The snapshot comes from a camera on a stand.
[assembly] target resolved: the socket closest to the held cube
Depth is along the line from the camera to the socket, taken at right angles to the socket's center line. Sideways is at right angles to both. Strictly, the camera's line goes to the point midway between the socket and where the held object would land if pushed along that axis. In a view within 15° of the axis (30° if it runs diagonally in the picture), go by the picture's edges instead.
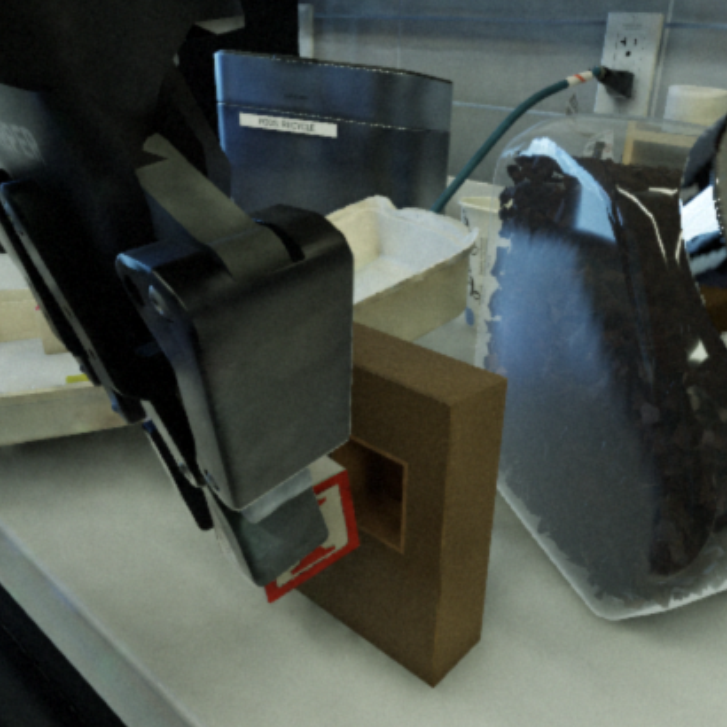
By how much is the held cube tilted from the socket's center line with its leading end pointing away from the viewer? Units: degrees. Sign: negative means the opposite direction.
-11
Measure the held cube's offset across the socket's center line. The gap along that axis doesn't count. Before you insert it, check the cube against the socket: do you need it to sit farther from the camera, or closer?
Closer
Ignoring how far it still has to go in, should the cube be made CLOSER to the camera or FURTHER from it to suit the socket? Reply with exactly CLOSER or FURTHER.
CLOSER
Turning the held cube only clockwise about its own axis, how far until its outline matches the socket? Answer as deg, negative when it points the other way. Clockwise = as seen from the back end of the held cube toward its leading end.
2
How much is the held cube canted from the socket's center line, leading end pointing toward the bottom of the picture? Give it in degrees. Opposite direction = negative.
-1
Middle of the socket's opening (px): [367, 489]
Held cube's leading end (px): [327, 488]
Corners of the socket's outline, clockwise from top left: [334, 430], [403, 465], [400, 548], [334, 509]
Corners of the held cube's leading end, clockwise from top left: [294, 432], [347, 468], [360, 545], [309, 504]
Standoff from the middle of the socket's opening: 10 mm
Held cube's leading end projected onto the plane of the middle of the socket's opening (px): [353, 474]
